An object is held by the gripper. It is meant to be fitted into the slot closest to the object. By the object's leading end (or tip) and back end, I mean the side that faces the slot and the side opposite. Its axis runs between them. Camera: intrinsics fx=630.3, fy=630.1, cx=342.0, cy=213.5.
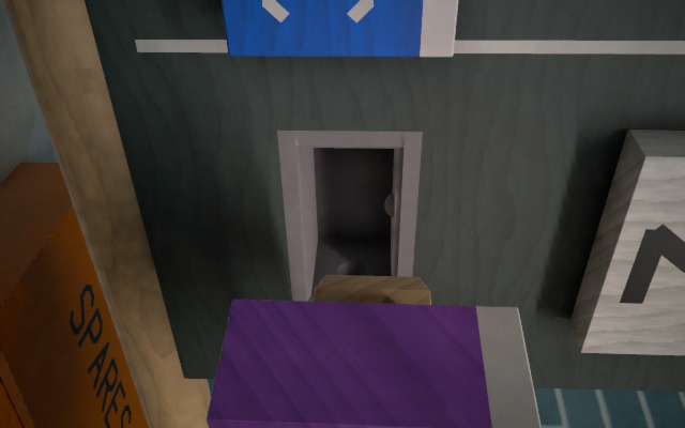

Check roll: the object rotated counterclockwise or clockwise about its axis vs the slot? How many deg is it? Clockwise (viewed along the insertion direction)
0.4° clockwise
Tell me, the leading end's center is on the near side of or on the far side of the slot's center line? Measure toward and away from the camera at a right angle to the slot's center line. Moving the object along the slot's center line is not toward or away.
Far side
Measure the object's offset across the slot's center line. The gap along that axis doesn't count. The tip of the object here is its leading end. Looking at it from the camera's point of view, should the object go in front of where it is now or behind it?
front
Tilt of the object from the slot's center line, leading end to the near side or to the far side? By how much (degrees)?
6.3° to the near side
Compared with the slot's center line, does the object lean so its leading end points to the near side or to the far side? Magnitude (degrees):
6.3° to the near side
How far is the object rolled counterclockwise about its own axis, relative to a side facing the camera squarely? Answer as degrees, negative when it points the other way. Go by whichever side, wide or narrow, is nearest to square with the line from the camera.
-0.5
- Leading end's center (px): [370, 341]
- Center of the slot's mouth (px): [350, 231]
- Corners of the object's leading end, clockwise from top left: [322, 271], [423, 274], [408, 397], [328, 395]
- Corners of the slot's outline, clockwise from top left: [298, 147], [401, 149], [394, 301], [308, 299]
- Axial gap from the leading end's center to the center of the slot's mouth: 0.029 m
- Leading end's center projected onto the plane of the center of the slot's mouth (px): [372, 240]
